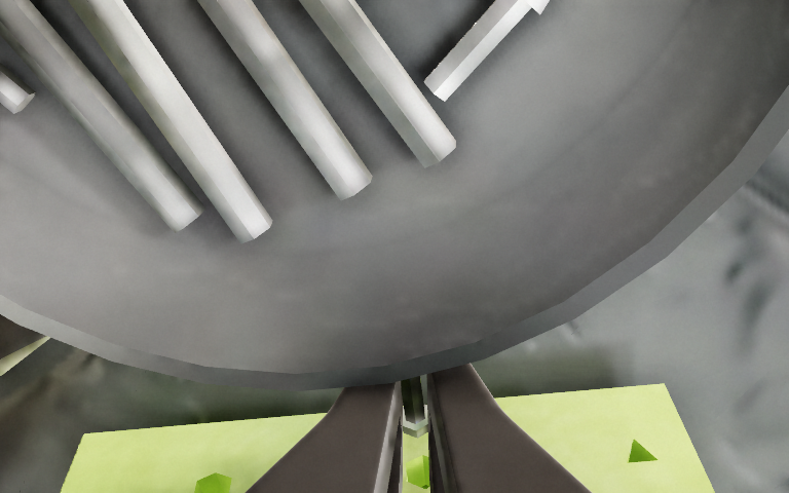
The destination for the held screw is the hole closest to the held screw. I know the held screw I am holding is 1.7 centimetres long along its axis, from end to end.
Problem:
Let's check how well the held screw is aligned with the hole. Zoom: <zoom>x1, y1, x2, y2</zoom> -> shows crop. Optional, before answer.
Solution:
<zoom>320, 313, 500, 493</zoom>
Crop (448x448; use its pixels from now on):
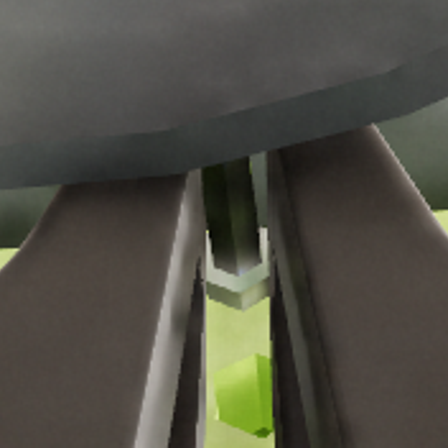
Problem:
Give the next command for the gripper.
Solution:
Move the held screw 3.0 mm nearer to the camera. Then slide it straight in.
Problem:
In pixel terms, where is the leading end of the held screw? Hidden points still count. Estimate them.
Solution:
(240, 280)
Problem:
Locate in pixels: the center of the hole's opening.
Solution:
(258, 395)
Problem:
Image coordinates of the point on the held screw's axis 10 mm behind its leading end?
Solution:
(227, 188)
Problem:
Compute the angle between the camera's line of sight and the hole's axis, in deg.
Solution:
33
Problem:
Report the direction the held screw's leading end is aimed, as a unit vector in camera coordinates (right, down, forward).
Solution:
[0.11, 0.79, 0.60]
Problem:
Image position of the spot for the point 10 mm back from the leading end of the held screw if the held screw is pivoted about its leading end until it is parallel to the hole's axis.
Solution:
(230, 190)
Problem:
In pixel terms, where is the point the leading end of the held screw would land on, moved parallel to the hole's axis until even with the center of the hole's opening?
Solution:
(249, 360)
